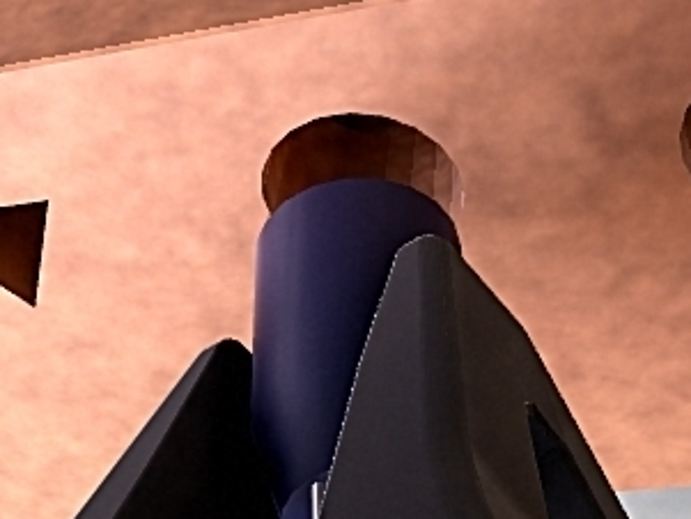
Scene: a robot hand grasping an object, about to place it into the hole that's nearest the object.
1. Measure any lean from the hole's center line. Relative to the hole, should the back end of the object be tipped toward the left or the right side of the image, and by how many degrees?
Toward the left side, 8.4 degrees

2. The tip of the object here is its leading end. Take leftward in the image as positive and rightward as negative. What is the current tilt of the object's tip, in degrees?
8.4°

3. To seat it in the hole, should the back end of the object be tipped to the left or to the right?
left

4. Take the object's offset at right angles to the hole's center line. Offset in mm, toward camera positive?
3.2 mm

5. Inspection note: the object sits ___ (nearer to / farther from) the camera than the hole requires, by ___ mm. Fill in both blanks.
Nearer to, 3.2 mm

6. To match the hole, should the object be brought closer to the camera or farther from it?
Farther
